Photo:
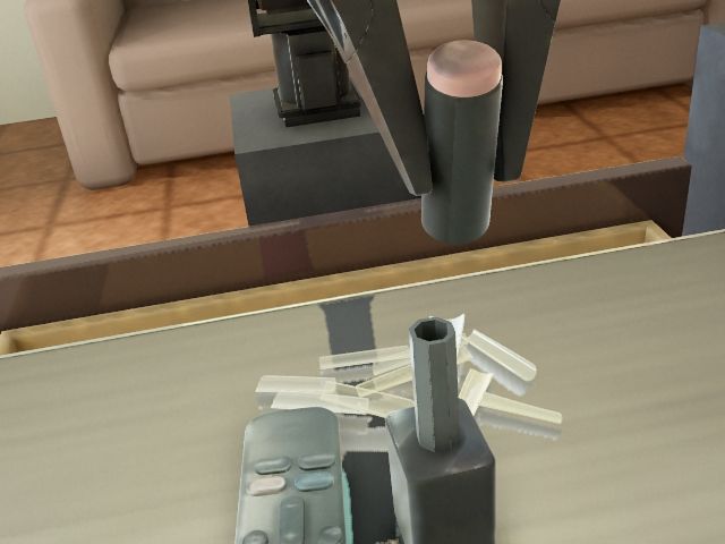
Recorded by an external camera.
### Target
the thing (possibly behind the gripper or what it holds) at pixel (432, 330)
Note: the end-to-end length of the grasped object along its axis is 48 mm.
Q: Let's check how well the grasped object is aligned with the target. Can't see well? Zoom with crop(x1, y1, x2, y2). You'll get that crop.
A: crop(280, 20, 700, 440)
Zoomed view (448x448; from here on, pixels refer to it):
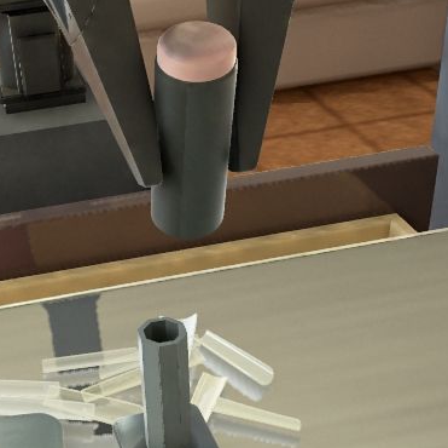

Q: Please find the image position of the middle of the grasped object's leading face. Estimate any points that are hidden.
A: (187, 212)

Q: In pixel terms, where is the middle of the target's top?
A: (162, 331)

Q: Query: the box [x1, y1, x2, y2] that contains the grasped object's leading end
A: [150, 187, 223, 238]

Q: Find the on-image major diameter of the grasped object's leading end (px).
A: 73

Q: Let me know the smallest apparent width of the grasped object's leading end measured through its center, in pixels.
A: 52

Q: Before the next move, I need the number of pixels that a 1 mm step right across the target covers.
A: 3.9

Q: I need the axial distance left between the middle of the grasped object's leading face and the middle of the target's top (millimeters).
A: 33

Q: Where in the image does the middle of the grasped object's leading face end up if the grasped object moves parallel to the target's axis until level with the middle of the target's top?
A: (190, 326)

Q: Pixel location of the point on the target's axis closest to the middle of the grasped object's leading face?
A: (155, 217)

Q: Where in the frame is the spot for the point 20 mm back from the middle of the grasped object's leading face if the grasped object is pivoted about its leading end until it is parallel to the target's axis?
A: (184, 133)

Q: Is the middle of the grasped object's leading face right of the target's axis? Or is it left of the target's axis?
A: right

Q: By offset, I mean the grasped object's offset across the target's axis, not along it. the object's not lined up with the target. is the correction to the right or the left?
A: to the left

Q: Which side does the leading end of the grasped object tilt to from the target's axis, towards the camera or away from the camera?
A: away

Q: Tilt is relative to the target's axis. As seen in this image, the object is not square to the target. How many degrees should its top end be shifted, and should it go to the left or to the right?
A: 3 degrees, to the left

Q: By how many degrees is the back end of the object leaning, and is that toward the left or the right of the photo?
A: 3°, toward the right.

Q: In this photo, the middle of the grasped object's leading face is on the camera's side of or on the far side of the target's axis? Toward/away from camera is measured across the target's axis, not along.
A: far side

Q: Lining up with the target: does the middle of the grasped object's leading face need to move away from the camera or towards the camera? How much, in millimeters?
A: 1 mm towards
